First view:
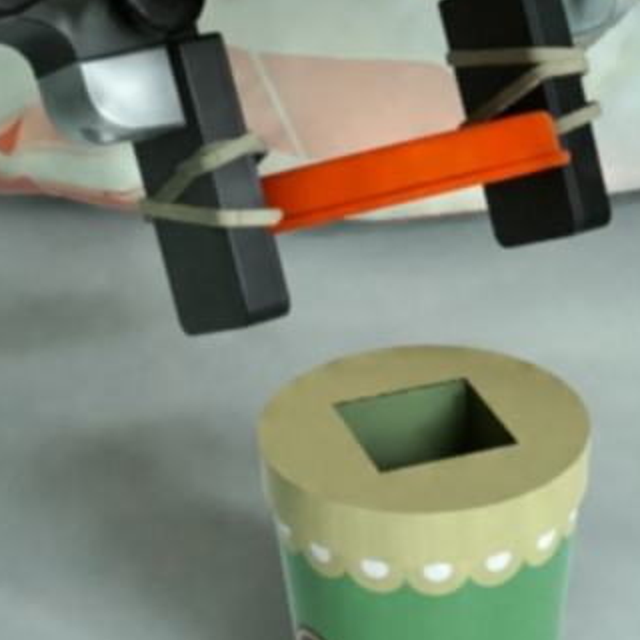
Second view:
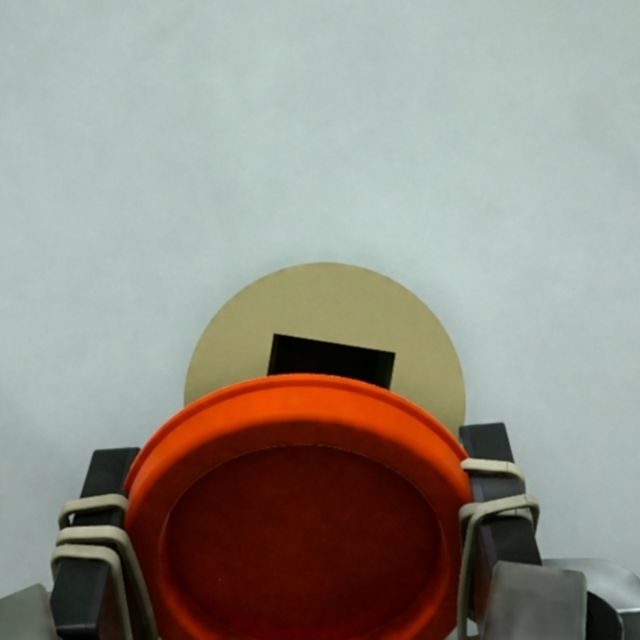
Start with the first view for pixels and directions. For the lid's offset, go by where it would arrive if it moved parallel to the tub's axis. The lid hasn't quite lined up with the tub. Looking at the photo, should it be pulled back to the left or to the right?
It should be pulled back to the right.

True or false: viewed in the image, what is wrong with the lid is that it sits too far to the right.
False

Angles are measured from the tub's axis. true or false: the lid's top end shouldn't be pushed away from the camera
true

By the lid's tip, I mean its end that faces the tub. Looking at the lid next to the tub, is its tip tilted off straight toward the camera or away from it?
Its tip is tilted off toward the camera.

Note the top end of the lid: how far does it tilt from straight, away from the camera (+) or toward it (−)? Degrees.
24°

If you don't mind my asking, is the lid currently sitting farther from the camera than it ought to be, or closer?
farther

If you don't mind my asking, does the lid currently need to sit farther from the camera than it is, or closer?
closer

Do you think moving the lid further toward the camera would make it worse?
No

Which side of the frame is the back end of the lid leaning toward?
Left
